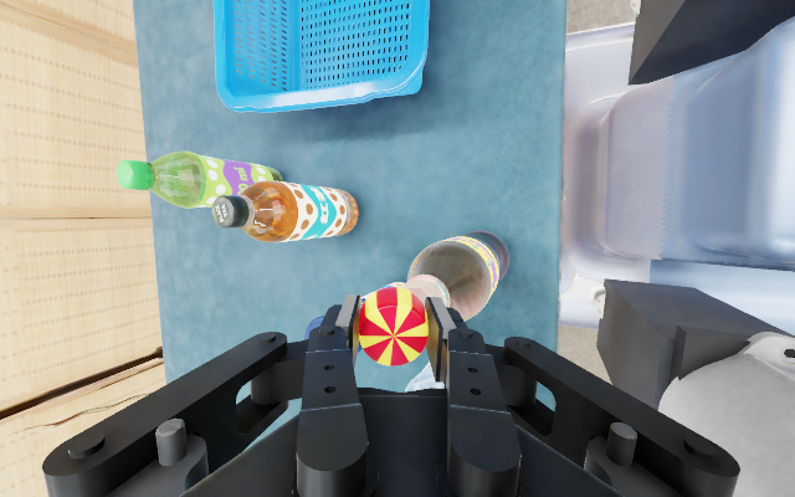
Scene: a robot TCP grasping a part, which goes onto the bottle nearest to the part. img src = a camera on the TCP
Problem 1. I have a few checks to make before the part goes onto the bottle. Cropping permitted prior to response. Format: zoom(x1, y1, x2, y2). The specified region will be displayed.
zoom(320, 230, 460, 370)
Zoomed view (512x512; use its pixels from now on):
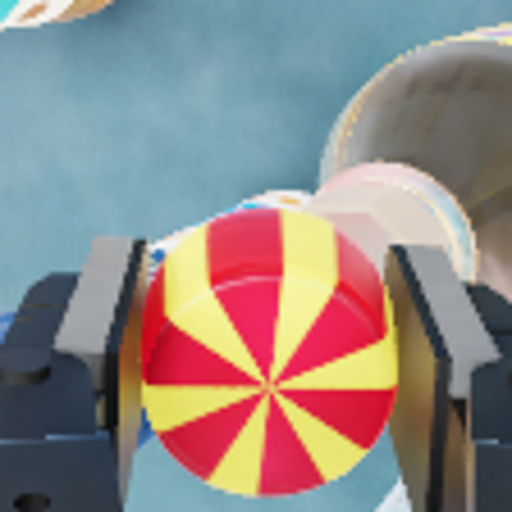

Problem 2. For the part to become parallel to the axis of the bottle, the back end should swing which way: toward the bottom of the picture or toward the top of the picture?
up

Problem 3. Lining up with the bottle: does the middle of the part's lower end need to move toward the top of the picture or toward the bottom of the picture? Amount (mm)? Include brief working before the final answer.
Leading end at (267, 323), bottle at (344, 283)
Gap along the axis ≈ 28.8 mm
Pushed straight on, it lands at (345, 268)
Its miss has a component of 14.6 px toward the top of the picture
Scale that way ≈ 6.47 px/mm
Offset = 14.6 / 6.47 = 2.3 mm
=> 2.3 mm down

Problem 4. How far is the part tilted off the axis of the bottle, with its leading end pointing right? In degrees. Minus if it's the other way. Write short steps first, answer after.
Leading end at (267, 323)
10 mm back along its center line: (268, 357)
If it were straight, that would be at (233, 346)
The difference has a component of 31.9 px right
At about 7.63 px/mm, that's 31.9 / 7.63 = 4.2 mm
Its back end leans asin(4.2 / 10) = 25° that way, so its leading end points left
=> -25
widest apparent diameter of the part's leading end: 247 px
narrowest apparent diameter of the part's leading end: 227 px
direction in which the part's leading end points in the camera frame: [-0.03, -0.21, 0.98]
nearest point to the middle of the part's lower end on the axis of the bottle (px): (266, 339)
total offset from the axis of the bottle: 2.3 mm
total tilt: 26 deg
